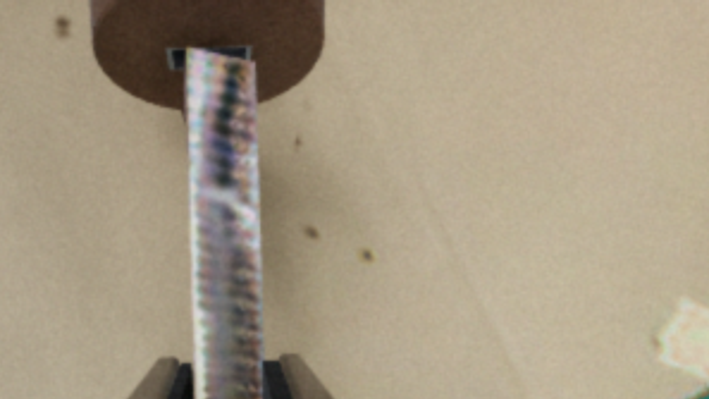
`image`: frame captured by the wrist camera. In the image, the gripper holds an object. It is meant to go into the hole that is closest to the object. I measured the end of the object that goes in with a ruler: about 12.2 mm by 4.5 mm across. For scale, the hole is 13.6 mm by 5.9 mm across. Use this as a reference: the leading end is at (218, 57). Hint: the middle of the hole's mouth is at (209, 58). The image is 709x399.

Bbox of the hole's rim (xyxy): [171, 47, 246, 68]
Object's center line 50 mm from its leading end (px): (225, 348)
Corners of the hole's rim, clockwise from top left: (171, 49), (246, 47), (244, 66), (174, 68)
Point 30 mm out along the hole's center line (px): (214, 227)
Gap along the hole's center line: 4 mm
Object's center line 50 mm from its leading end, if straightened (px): (227, 348)
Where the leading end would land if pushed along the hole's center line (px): (218, 33)

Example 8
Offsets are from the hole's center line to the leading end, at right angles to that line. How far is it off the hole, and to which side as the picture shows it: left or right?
2 mm to the right

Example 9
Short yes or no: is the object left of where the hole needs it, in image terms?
No

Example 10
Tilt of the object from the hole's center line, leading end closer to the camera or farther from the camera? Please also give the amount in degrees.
Farther, 1°

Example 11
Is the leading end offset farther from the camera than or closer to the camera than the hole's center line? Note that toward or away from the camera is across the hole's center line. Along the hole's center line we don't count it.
Closer

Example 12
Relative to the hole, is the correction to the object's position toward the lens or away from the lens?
Away from the lens

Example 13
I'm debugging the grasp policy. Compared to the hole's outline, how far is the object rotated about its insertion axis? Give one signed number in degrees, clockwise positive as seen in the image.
10°

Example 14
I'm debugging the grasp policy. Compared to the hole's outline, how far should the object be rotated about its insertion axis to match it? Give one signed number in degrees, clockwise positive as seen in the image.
-10°
